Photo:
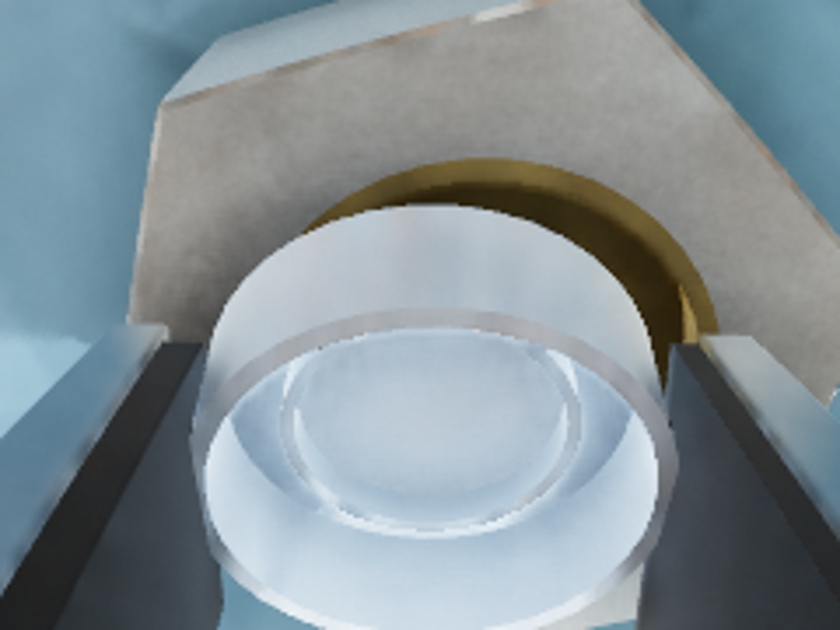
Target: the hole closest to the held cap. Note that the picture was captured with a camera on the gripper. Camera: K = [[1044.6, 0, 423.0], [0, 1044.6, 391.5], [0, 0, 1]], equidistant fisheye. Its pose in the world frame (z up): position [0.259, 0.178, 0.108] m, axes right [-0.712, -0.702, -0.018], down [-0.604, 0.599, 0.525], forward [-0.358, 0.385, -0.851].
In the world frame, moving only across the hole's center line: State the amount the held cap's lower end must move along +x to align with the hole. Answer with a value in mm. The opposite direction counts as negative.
-5.5
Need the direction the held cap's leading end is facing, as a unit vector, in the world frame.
[0.14, -0.12, -0.98]
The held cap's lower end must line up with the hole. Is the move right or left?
right
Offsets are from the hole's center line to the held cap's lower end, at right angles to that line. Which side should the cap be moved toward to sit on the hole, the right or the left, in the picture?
right
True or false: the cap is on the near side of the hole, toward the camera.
True
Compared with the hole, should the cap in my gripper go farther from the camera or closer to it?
It should go farther from the camera.
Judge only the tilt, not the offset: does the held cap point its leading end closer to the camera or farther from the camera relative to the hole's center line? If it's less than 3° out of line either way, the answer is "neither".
closer
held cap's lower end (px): (430, 387)
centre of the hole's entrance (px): (483, 389)
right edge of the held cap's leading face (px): (650, 381)
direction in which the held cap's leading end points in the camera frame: [0.00, -0.67, 0.74]
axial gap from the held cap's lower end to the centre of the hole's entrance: 5.2 mm
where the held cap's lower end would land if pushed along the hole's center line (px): (431, 353)
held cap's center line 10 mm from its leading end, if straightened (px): (428, 463)
